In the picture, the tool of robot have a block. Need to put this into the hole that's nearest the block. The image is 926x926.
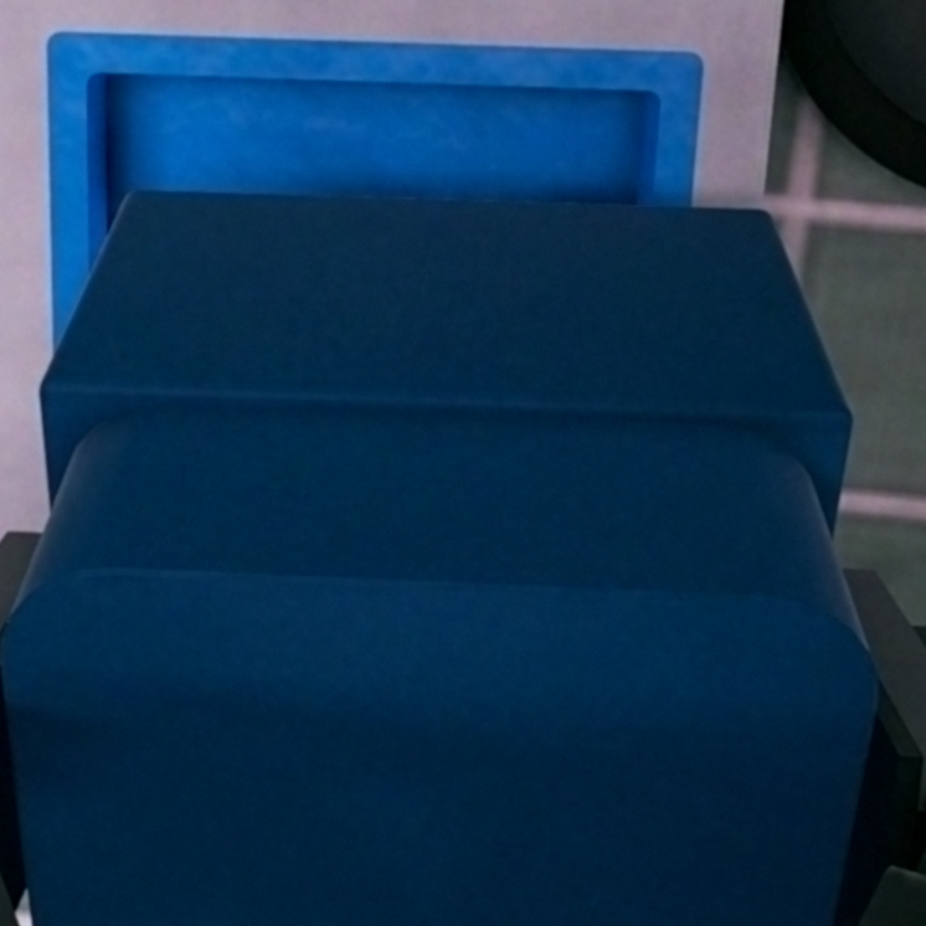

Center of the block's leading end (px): (435, 470)
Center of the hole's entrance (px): (363, 356)
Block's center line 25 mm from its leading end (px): (431, 617)
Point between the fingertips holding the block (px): (430, 653)
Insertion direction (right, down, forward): [0.03, -0.27, 0.96]
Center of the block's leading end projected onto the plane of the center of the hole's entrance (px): (432, 409)
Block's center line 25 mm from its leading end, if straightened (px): (441, 569)
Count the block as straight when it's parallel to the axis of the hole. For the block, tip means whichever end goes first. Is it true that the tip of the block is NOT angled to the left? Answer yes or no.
yes
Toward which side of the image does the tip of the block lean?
Right
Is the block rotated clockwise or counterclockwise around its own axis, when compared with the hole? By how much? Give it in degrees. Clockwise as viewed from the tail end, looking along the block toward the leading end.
Counterclockwise, 1 deg
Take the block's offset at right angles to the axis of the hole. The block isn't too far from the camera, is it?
Yes, it is.
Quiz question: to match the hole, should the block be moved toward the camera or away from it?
Toward it
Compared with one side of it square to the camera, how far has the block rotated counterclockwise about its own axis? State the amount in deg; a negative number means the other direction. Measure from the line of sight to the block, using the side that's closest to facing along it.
0
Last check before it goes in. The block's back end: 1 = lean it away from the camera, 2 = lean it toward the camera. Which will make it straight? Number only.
2
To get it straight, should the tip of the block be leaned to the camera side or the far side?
Lean it 12° to the far side.
